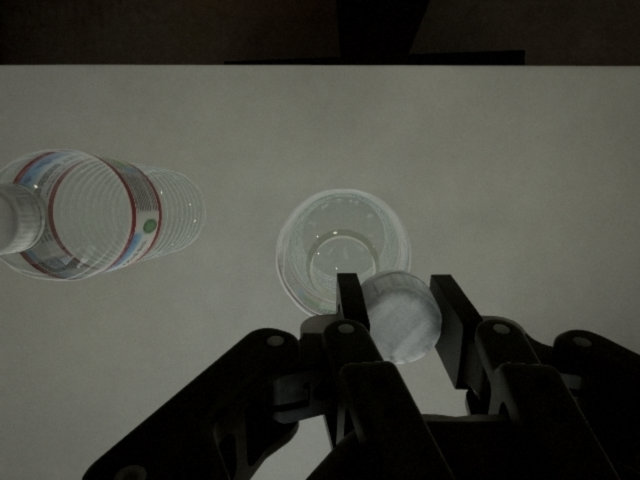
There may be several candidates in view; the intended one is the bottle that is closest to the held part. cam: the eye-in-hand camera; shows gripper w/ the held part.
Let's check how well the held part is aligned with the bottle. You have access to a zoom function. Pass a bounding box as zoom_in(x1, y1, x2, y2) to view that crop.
zoom_in(200, 170, 510, 480)
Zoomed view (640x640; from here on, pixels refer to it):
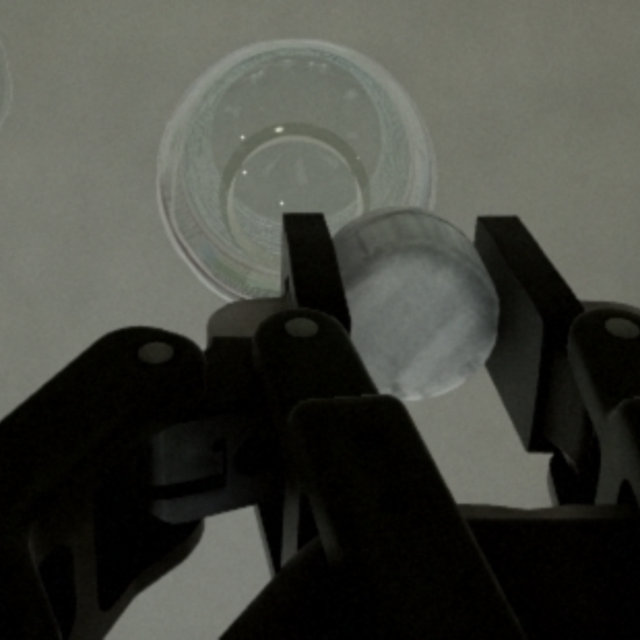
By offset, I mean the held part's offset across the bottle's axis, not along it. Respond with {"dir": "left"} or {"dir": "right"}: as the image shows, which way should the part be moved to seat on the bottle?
{"dir": "left"}
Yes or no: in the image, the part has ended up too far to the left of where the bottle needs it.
No
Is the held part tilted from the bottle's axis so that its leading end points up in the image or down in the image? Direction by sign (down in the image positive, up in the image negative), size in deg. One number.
-15
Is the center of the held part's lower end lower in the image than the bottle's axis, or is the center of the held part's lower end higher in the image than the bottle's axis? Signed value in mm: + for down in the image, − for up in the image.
11
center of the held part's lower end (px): (398, 283)
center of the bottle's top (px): (294, 198)
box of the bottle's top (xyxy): [218, 122, 371, 273]
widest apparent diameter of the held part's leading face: 168 px
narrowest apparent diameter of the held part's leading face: 149 px
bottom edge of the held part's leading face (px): (393, 357)
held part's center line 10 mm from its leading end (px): (408, 312)
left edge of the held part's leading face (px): (313, 285)
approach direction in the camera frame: [0.05, -0.07, 1.00]
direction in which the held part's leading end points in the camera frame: [-0.02, -0.33, 0.94]
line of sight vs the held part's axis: 29°
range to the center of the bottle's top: 19.6 cm
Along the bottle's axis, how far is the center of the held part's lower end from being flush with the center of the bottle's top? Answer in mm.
Unclear when looking along the axis: probably 17 to 38 mm. A look from the side would settle it.
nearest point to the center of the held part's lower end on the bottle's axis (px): (294, 218)
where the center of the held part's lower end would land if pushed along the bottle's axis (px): (384, 254)
